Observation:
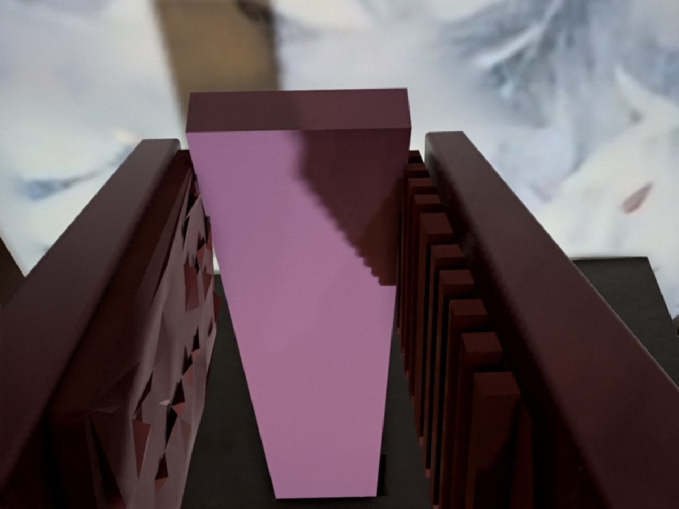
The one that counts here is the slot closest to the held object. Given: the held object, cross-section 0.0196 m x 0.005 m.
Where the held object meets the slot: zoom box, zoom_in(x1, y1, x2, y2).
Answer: zoom_in(180, 199, 490, 509)
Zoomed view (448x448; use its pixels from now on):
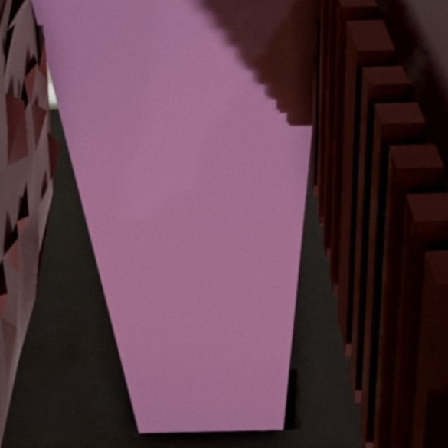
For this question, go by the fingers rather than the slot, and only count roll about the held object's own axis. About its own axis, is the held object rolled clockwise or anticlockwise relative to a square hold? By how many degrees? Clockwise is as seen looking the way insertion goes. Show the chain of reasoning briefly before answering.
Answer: Across its leading end, its midline runs from (139, 414) to (282, 411)
Square in the fingers, that would run from (139, 416) to (282, 409)
So it's rolled about 1° clockwise
So: Clockwise, 1°
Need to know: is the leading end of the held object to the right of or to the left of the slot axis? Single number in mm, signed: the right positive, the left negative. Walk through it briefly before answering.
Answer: Leading end at (211, 413), slot at (217, 401)
Gap along the axis ≈ 5.4 mm
Pushed straight in, it lands at (212, 428)
Its miss has a component of 7.0 px to the left
Scale that way ≈ 7.03 px/mm
Offset = 7.0 / 7.03 = 1.0 mm
So: -1.0
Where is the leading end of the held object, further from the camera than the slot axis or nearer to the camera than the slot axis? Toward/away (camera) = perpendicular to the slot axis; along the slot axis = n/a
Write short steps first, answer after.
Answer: Leading end at (211, 413), slot at (217, 401)
Gap along the axis ≈ 5.4 mm
Pushed straight in, it lands at (212, 428)
Its miss has a component of 26.4 px nearer to the camera
Scale that way ≈ 6.74 px/mm
Offset = 26.4 / 6.74 = 3.9 mm
So: Nearer
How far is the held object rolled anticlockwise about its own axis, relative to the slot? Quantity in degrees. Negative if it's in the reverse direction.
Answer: -1
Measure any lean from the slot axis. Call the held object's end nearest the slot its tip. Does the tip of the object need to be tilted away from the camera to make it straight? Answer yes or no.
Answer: no
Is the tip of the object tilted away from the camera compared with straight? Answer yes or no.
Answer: yes
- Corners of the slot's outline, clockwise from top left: (135, 375), (297, 369), (302, 428), (134, 436)
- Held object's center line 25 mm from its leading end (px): (206, 344)
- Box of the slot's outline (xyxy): [134, 369, 302, 436]
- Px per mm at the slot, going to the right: 7.0
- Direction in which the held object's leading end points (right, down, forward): [0.01, 0.57, 0.82]
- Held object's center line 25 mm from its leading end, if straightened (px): (204, 326)
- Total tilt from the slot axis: 5°
